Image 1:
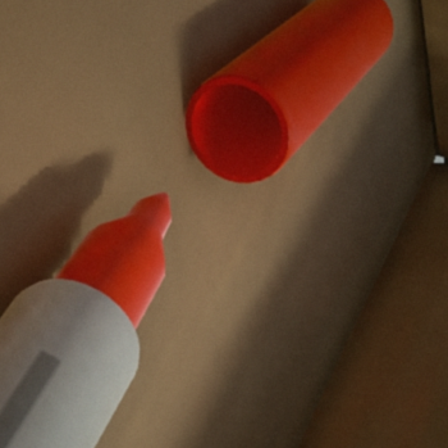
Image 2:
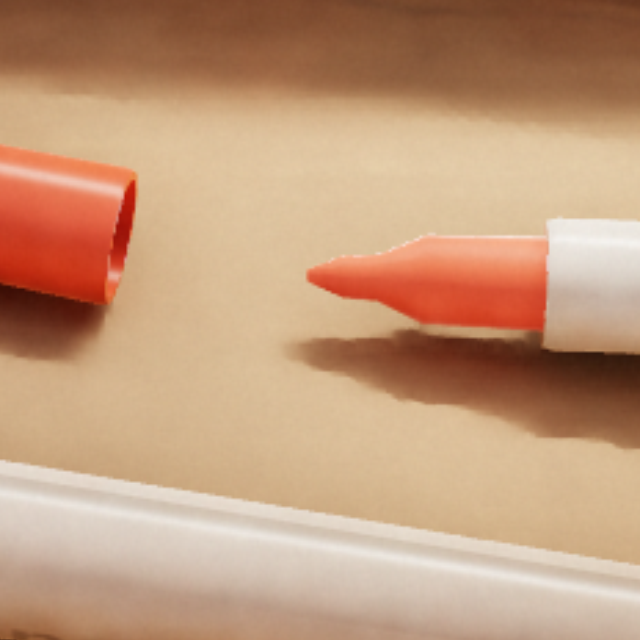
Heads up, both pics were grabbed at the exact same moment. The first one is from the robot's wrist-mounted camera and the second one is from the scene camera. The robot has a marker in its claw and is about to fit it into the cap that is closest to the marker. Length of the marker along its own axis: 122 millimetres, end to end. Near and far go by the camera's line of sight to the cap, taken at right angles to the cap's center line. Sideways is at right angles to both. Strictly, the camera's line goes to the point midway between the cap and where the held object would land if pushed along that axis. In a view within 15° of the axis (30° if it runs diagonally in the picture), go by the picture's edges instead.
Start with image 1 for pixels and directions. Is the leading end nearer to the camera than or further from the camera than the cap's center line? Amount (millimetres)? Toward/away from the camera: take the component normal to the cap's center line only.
0 mm
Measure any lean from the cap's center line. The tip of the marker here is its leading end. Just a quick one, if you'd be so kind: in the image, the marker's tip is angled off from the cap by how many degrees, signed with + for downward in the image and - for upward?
-10°
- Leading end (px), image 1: (164, 196)
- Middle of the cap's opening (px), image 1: (235, 131)
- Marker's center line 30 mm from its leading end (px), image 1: (23, 417)
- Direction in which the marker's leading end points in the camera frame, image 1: [0.37, -0.59, 0.72]
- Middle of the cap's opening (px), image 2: (121, 237)
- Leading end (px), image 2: (306, 275)
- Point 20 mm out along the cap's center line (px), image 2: (353, 284)
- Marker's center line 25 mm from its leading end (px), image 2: (601, 286)
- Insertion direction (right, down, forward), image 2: [-0.98, -0.20, 0.01]
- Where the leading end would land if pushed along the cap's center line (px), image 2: (122, 238)
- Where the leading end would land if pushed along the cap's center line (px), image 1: (233, 133)
